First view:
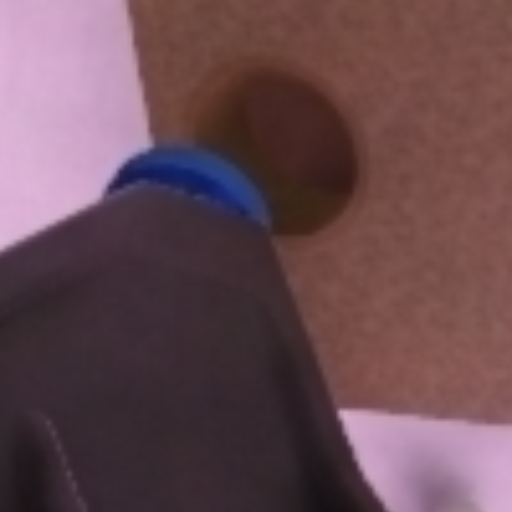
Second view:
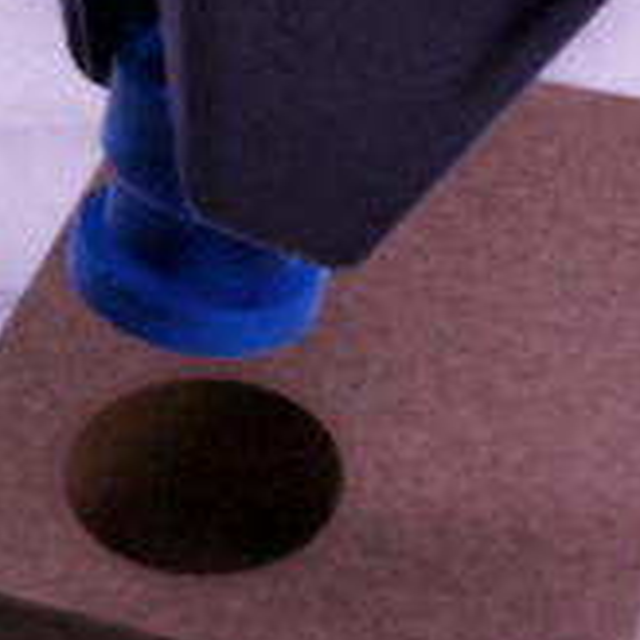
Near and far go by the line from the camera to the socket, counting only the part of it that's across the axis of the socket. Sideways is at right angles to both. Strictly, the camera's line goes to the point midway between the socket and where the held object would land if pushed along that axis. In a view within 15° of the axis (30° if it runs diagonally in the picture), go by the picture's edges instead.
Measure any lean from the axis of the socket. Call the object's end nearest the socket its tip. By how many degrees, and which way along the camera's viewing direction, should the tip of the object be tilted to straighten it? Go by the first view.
3.3° toward the camera
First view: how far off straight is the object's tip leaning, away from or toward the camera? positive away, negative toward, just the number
+3.3°
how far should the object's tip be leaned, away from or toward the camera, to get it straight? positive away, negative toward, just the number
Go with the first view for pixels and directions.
-3.3°
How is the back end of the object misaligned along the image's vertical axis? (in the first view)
Tilted down
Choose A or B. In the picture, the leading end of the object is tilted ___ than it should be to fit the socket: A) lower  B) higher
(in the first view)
B
